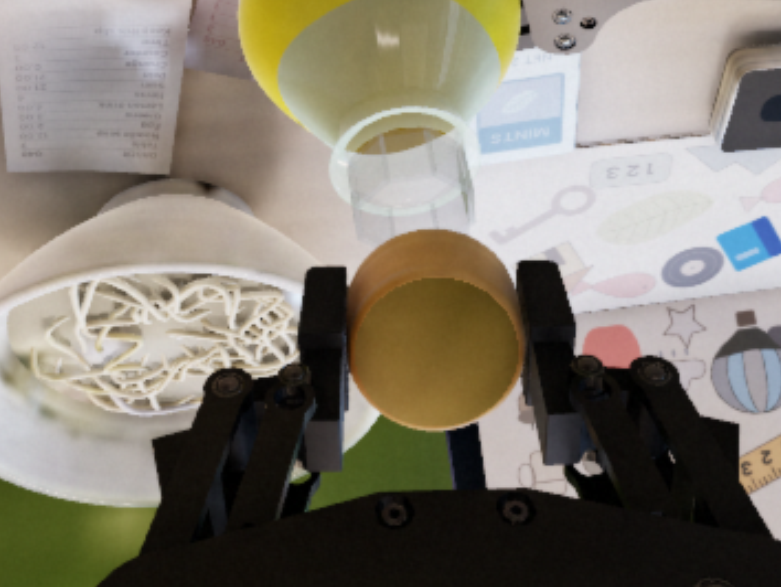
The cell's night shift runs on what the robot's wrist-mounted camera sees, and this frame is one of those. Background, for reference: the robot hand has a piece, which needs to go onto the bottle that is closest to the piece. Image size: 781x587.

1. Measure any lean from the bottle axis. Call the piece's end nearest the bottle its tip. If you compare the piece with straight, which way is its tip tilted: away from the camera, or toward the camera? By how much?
Away from the camera, 29 degrees

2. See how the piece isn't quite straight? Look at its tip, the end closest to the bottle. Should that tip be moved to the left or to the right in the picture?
Left

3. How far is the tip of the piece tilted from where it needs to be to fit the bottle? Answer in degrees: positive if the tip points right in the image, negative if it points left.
+2°

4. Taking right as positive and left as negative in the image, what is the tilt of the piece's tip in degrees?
2°
